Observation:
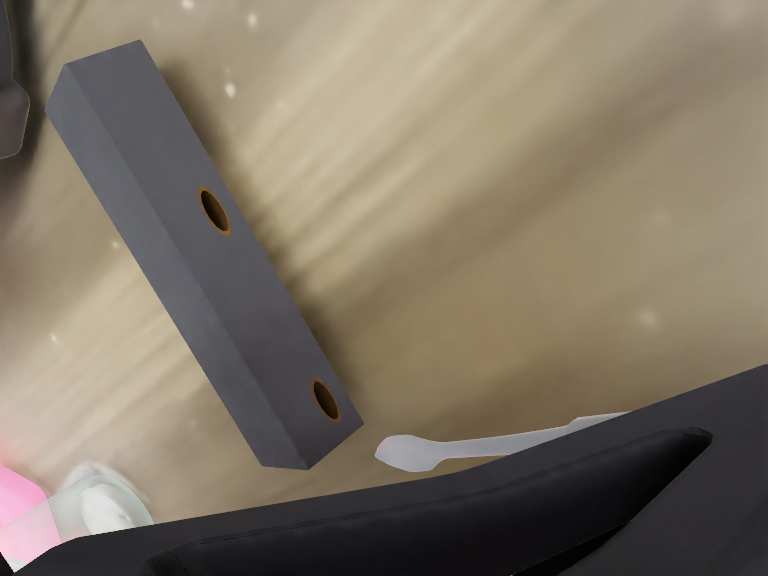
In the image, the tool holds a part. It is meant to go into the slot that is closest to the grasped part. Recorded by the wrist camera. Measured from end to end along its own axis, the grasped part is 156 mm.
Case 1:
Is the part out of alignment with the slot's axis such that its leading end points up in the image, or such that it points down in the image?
Down
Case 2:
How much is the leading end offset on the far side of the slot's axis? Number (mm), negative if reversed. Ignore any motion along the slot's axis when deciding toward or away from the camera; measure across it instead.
-2.2
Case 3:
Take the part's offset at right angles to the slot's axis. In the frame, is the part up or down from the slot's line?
It's down from the line in the frame.
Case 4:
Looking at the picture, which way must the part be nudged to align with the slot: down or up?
Up
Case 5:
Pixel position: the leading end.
[375, 456]
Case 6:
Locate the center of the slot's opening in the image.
[325, 400]
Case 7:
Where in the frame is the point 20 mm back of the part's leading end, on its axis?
[440, 450]
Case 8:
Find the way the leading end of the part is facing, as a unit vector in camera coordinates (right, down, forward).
[-0.53, 0.24, 0.81]
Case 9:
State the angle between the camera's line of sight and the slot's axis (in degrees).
29
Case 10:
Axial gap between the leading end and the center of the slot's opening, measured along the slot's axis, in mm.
22.9 mm
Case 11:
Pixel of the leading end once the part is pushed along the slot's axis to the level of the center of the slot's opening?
[316, 453]
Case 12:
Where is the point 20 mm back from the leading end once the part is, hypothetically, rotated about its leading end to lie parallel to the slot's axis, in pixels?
[442, 459]
